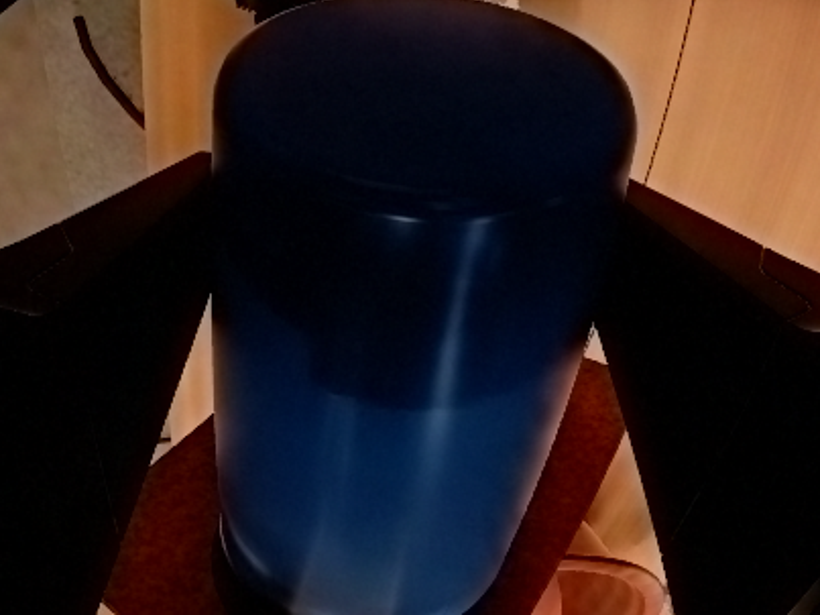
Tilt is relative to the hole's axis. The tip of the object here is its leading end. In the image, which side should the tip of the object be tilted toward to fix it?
Right
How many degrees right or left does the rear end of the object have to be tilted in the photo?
2° left.
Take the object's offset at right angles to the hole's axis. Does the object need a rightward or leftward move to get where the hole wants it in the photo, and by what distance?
Leftward, 3 mm
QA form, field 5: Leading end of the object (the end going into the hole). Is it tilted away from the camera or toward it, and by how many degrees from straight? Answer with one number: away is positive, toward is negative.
3°
